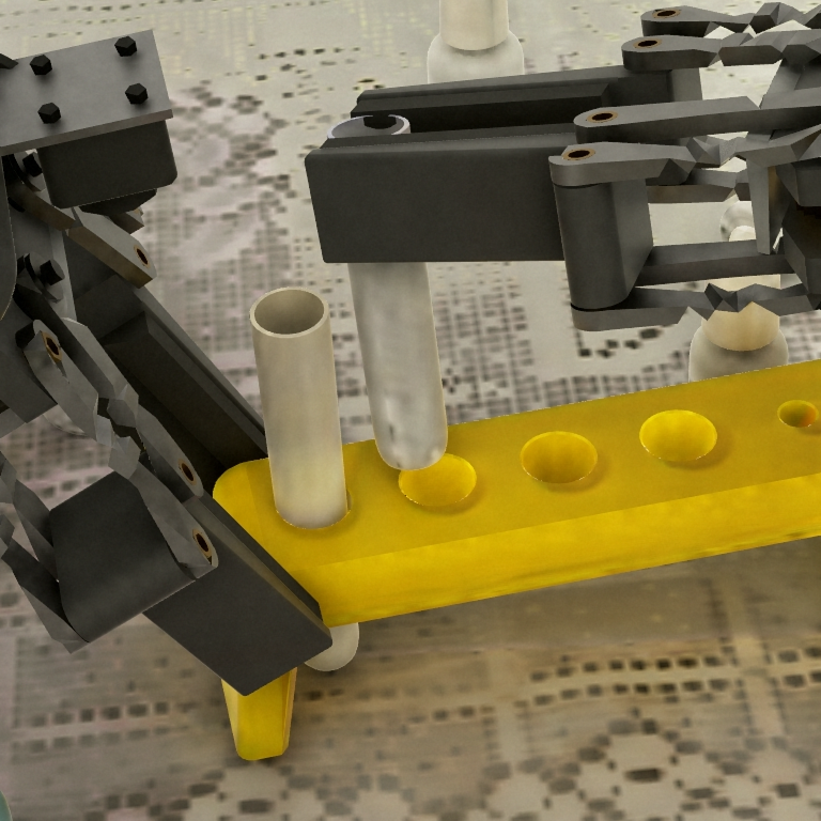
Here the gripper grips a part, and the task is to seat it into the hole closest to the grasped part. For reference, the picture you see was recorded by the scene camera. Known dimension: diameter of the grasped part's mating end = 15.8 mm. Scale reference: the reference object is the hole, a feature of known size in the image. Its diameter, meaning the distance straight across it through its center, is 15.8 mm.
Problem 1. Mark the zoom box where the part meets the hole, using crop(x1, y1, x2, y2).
crop(240, 180, 630, 570)
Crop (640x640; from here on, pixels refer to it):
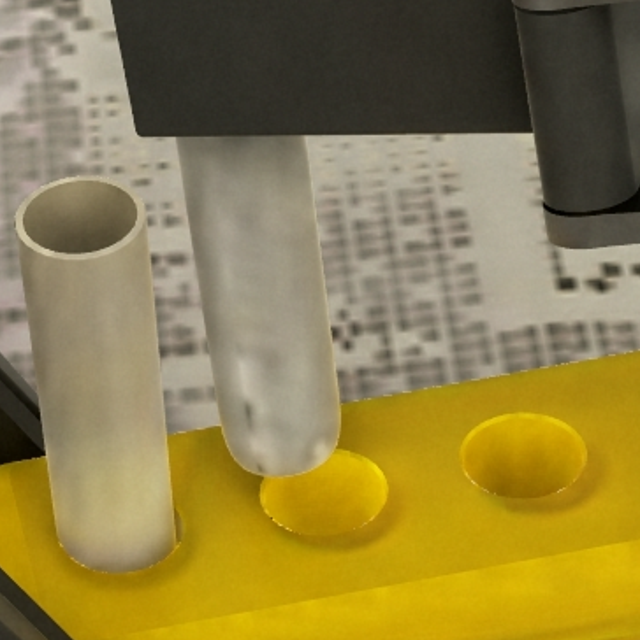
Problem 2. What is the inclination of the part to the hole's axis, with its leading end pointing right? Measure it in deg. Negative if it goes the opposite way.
4.0
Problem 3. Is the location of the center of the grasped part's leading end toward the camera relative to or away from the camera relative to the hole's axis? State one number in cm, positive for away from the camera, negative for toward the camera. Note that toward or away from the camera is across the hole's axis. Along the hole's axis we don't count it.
0.09
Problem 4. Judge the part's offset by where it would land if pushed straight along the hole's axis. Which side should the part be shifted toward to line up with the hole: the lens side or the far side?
the lens side
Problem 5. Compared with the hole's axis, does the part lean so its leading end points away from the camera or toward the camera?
Toward
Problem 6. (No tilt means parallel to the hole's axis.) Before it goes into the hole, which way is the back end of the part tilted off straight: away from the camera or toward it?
The back end is tilted 16.3° away from the camera.
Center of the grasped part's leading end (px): (286, 460)
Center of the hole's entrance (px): (323, 491)
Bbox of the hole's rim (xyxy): [263, 450, 384, 532]
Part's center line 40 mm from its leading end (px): (247, 182)
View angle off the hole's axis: 47.2°
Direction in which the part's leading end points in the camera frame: [0.13, 0.90, 0.42]
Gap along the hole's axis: 0.51 cm
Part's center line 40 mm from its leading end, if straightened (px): (271, 225)
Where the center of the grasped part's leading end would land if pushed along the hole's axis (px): (288, 488)
